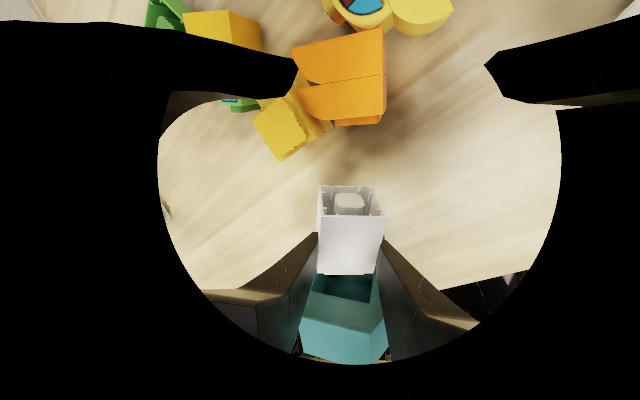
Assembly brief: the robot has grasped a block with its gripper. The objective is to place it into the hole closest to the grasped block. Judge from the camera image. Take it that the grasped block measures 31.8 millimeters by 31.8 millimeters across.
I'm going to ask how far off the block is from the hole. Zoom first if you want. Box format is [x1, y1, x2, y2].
[260, 160, 420, 320]
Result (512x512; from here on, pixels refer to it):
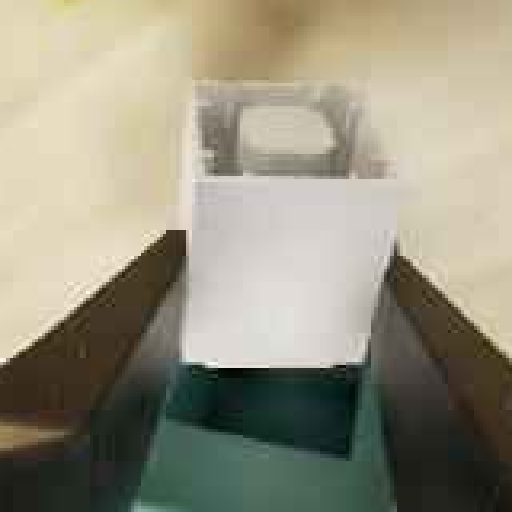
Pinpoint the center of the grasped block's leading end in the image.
(259, 314)
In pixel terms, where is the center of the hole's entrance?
(271, 365)
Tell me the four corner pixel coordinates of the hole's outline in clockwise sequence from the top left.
(212, 294), (369, 318), (350, 459), (159, 419)
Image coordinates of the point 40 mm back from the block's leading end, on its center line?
(284, 142)
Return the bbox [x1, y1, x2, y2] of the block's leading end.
[190, 267, 341, 369]
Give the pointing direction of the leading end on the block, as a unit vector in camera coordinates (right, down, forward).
[-0.05, 0.86, 0.51]
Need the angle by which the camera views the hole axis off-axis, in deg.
43 deg
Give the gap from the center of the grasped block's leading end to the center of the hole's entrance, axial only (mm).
11.3 mm
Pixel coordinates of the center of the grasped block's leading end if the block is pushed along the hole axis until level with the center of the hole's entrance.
(262, 356)
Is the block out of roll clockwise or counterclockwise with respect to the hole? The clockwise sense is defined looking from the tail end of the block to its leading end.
Counterclockwise
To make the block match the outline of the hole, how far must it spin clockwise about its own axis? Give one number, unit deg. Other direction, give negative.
20
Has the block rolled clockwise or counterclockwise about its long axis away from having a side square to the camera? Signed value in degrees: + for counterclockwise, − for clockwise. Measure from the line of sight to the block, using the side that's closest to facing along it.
13
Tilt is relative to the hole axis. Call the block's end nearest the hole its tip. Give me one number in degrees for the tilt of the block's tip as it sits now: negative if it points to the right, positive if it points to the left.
+8°
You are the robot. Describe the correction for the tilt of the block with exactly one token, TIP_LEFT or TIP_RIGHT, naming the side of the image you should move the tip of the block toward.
TIP_RIGHT
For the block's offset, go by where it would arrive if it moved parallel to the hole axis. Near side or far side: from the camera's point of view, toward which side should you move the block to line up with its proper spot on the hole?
Near side
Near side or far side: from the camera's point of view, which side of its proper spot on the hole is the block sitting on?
Far side
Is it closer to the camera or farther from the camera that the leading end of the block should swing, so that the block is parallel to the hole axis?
Closer
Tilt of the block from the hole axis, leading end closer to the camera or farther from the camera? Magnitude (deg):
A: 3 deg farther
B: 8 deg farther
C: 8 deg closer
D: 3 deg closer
A
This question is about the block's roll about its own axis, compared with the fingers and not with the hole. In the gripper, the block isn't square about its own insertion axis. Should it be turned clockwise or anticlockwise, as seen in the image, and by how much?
clockwise, 10°
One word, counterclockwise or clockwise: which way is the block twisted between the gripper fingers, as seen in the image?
counterclockwise
